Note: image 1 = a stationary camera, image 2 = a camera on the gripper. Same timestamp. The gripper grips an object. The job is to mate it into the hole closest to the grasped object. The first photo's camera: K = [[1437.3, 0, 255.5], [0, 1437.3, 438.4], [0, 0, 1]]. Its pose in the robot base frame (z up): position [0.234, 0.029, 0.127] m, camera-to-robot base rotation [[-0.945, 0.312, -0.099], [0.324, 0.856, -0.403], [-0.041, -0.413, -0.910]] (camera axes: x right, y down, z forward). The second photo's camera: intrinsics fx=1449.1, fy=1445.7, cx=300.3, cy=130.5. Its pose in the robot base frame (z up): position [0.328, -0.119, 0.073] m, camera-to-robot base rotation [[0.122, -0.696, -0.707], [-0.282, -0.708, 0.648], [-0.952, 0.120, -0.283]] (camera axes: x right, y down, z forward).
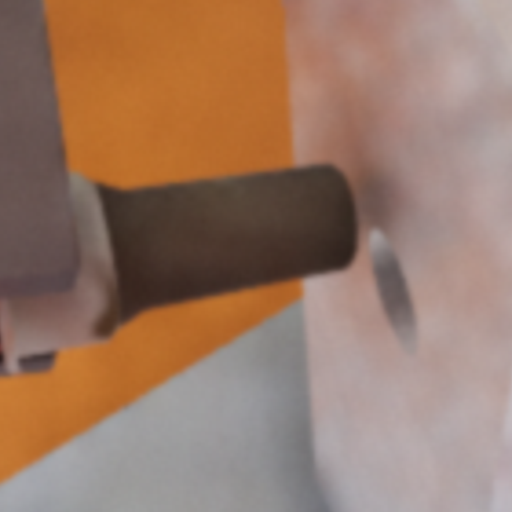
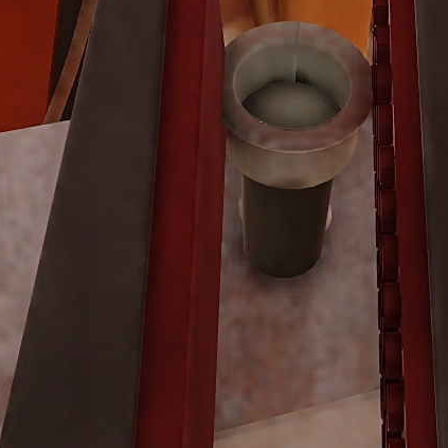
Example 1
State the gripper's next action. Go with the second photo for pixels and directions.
Swing the object's rear end 4° right and 7° to the far side, pivoting on its leading end. Shift the object 6.8 mm to the far side. Then slide it straight in.

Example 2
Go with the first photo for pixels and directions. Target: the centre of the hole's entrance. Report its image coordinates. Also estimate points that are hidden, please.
[393, 292]

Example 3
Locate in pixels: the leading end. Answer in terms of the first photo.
[344, 215]

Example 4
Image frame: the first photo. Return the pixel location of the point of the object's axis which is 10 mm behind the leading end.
[218, 236]

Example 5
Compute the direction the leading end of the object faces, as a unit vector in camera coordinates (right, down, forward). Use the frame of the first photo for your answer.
[0.97, -0.19, 0.16]

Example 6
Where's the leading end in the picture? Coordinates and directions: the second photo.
[282, 247]

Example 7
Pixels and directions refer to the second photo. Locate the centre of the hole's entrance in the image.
[285, 209]

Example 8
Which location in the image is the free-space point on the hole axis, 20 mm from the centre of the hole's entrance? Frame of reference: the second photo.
[308, 77]

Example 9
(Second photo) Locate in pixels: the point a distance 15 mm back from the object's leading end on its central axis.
[287, 162]

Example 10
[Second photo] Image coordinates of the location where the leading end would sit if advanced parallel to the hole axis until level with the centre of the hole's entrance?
[280, 257]

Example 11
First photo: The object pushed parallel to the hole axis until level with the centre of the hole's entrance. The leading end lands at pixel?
[364, 209]

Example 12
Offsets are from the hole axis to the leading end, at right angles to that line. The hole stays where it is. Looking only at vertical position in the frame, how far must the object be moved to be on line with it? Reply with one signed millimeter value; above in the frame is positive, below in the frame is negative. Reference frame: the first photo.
-6.8 mm

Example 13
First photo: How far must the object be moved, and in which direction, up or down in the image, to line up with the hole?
6.8 mm down
